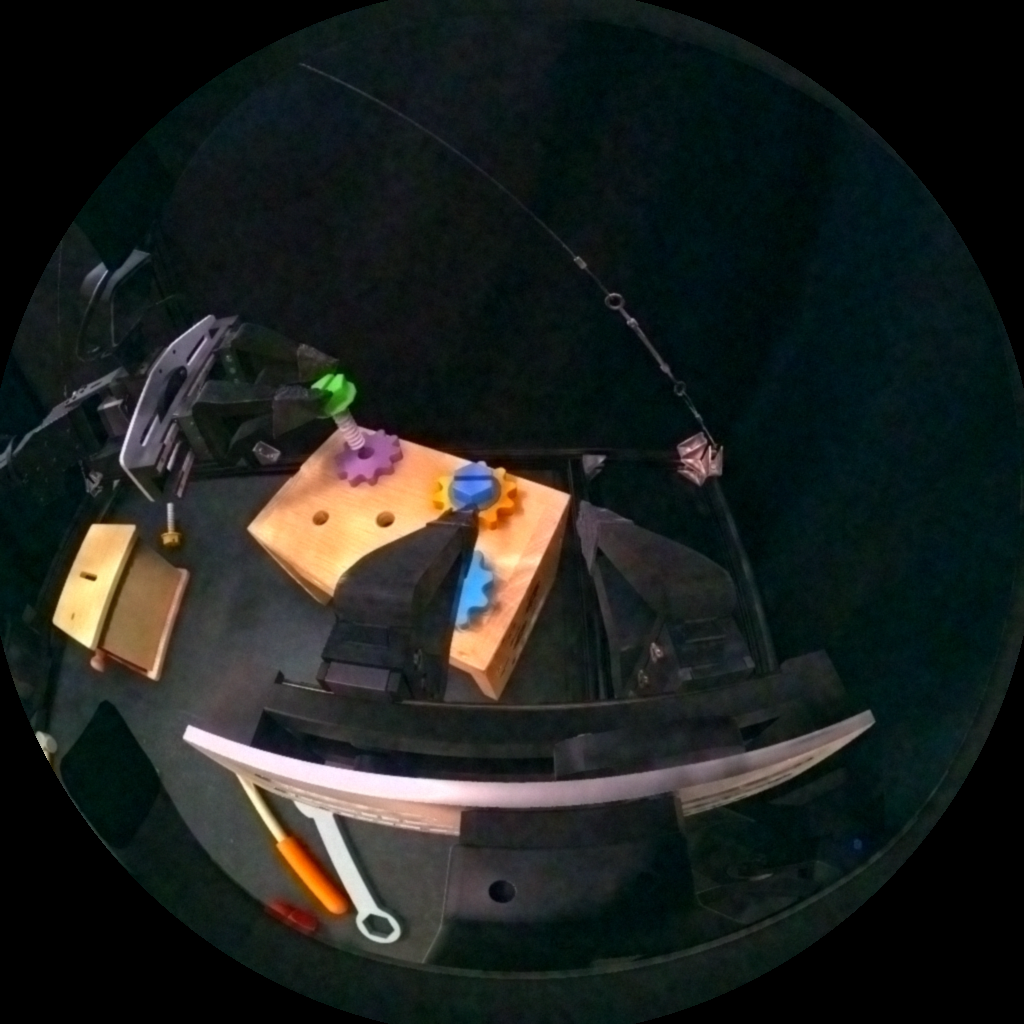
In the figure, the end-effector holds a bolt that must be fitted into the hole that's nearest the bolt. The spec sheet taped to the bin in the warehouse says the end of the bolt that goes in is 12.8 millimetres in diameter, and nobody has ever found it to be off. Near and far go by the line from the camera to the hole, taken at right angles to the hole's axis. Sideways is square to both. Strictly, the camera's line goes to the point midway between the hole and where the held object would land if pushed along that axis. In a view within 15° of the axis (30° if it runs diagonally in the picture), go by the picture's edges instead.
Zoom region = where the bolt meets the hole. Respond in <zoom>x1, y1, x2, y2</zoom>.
<zoom>320, 380, 420, 480</zoom>
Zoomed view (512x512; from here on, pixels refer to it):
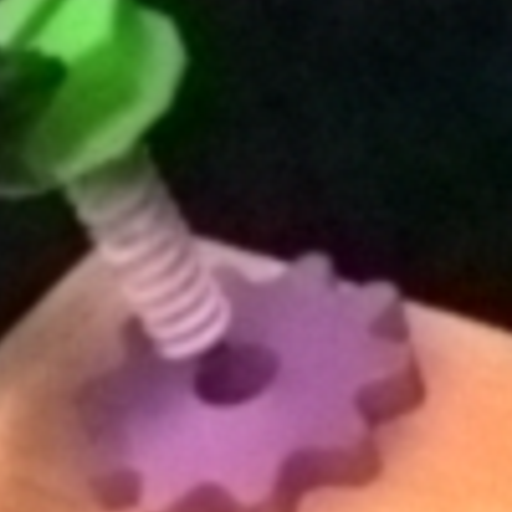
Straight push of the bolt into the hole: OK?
Not yet. Tilt the bolt's upper end 6° right and 3° to the far side, pivoting on its lower end. Shift the bolt 0.004 m right and 0.005 m to the near side. Then push it straight in.
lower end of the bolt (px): (194, 337)
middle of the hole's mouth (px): (236, 373)
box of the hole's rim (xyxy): [194, 342, 279, 405]
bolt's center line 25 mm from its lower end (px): (126, 219)
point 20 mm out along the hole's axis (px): (196, 271)
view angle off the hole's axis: 51°
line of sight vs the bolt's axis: 50°
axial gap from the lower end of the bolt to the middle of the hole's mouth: 0.005 m
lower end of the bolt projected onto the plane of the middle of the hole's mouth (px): (204, 362)
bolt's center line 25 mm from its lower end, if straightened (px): (141, 205)
